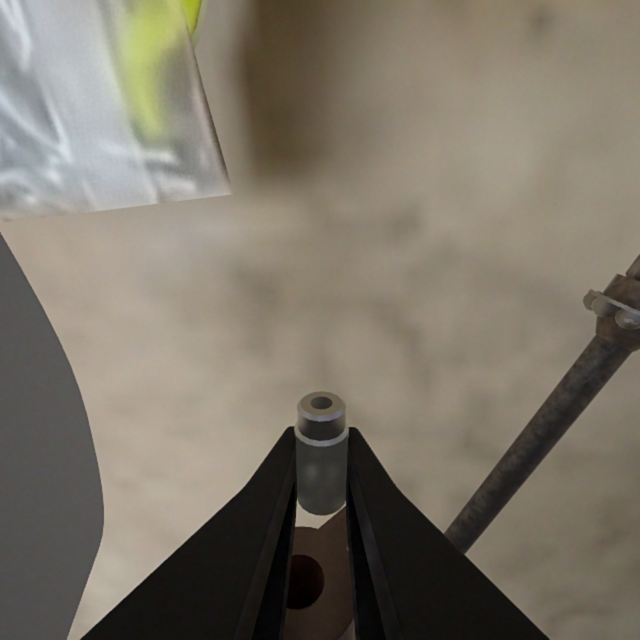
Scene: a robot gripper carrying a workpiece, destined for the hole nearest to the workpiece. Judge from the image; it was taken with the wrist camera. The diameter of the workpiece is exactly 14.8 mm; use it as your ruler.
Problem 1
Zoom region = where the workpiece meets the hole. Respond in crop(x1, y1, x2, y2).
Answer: crop(110, 280, 470, 640)
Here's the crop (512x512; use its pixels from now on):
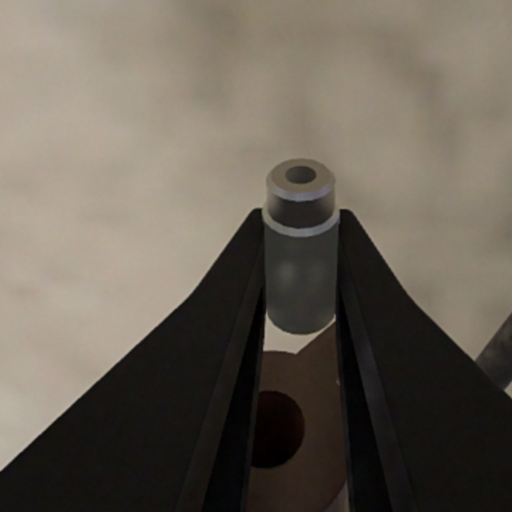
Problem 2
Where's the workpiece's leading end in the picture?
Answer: [301, 311]
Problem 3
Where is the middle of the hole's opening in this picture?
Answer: [267, 426]
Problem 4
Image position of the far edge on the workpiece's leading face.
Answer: [299, 285]
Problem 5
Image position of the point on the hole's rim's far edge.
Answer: [267, 390]
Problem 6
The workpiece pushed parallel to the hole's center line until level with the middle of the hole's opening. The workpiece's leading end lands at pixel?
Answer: [302, 408]
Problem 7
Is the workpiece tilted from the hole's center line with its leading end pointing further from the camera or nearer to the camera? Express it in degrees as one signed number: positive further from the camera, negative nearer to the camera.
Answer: 2.2
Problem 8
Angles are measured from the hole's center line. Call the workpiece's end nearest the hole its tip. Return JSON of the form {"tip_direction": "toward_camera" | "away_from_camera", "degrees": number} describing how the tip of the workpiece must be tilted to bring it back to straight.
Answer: {"tip_direction": "toward_camera", "degrees": 2.2}
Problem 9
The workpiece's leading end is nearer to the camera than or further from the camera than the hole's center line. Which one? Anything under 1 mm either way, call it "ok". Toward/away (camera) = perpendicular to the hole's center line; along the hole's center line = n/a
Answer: Further
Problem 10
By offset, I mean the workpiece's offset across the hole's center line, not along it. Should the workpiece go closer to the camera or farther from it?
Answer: Closer
